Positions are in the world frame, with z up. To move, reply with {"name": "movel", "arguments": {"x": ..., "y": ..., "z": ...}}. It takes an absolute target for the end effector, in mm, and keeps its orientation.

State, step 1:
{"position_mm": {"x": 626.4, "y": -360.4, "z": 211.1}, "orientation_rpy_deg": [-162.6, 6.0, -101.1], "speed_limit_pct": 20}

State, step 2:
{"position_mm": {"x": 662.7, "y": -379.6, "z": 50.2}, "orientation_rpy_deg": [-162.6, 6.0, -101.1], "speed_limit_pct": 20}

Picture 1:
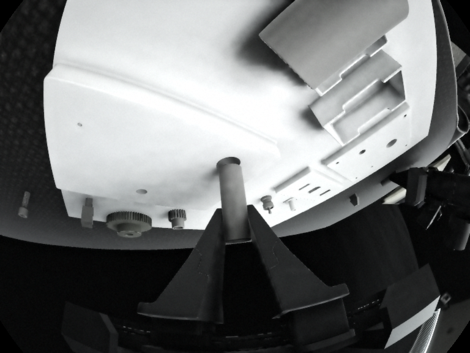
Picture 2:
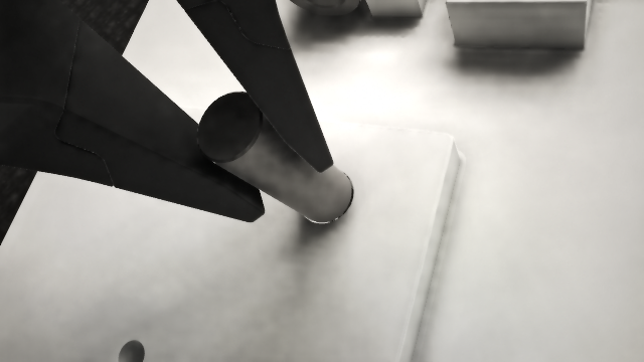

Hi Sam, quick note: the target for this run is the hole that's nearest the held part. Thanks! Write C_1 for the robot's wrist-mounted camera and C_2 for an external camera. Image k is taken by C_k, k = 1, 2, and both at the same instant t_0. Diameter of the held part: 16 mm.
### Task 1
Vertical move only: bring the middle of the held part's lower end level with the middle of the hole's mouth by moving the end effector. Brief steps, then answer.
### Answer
Now at {"x": 662.7, "y": -379.6, "z": 50.2}
Move by {"x": 0.0, "y": 0.0, "z": -2.9}
x: 662.7 + 0.0 = 662.7
y: -379.6 + 0.0 = -379.6
z: 50.2 - 2.9 = 47.3
Final answer: {"name": "movel", "arguments": {"x": 662.7, "y": -379.6, "z": 47.3}}
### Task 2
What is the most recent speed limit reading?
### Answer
20%
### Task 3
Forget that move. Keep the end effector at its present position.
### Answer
{"name": "movel", "arguments": {"x": 662.7, "y": -379.6, "z": 50.2}}
